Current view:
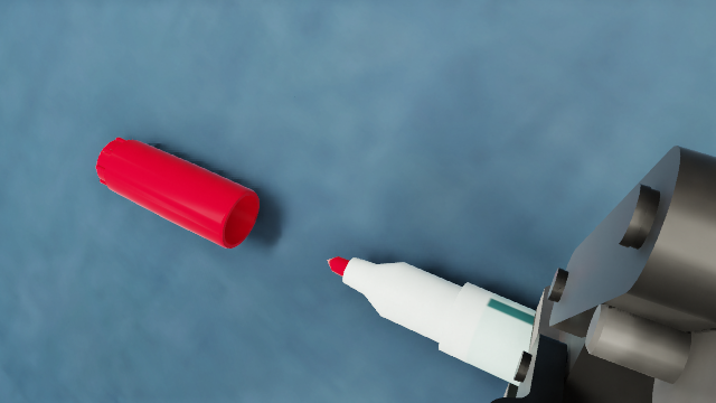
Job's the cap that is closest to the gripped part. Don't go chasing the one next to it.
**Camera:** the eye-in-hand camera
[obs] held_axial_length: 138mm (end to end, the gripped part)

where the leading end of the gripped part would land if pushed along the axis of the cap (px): (238, 218)
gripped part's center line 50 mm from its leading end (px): (517, 344)

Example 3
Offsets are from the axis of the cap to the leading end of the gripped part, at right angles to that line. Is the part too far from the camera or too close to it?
Too close to the camera, by 2.0 mm.

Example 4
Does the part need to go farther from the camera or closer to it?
Farther from the camera, by 2.0 mm.
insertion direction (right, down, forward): [-0.87, -0.37, 0.32]

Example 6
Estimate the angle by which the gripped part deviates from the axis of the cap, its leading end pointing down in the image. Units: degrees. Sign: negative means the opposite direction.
1
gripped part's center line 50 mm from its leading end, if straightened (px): (515, 348)
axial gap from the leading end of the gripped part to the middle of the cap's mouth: 27.3 mm
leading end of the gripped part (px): (327, 260)
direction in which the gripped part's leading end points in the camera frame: [-0.87, -0.35, 0.34]

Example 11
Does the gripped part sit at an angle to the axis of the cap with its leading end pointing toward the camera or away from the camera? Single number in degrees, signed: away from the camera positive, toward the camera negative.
1

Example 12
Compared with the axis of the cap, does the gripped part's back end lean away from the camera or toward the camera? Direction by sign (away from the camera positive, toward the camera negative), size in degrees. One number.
-1
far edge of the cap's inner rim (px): (252, 225)
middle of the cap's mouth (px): (241, 220)
